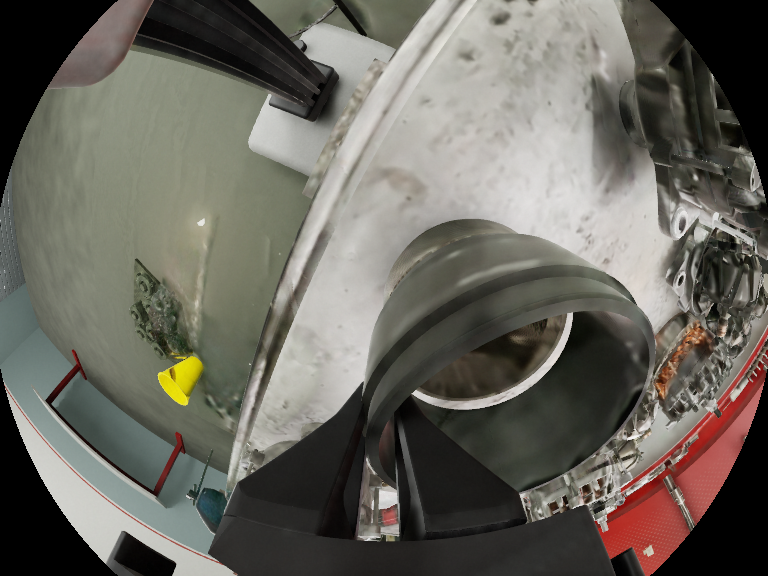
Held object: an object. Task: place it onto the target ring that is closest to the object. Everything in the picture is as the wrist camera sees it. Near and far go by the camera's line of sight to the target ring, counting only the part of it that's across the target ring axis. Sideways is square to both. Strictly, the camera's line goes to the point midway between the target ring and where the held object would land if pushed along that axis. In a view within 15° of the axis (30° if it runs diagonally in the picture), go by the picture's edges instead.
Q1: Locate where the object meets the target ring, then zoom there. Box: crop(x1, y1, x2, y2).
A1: crop(270, 110, 680, 520)
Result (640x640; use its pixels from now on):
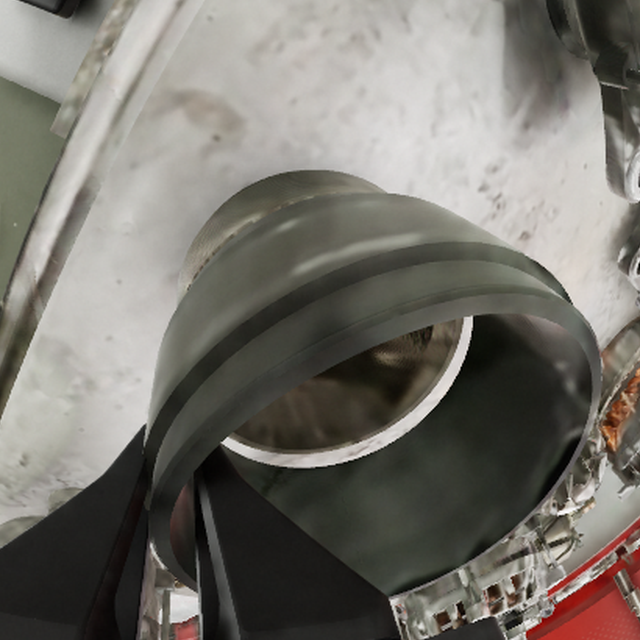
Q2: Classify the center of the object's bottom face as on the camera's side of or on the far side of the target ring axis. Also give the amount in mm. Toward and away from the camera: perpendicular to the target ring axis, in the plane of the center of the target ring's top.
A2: Camera's side, 8 mm
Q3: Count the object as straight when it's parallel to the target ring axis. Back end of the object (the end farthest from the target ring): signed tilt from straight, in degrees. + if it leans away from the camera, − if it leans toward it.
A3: -3.7°
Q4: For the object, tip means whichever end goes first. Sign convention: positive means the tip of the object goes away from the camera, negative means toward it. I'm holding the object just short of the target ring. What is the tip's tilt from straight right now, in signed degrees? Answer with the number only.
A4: 3.7
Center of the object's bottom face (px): [339, 362]
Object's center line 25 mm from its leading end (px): [361, 411]
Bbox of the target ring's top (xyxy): [181, 212, 465, 455]
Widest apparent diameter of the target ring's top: 296 px
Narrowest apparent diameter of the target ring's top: 227 px
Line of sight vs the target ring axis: 43.0°
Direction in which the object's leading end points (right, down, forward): [0.04, -0.40, 0.91]
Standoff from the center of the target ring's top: 11 mm
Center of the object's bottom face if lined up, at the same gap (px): [342, 378]
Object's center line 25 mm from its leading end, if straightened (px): [361, 415]
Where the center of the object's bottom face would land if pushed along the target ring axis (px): [331, 344]
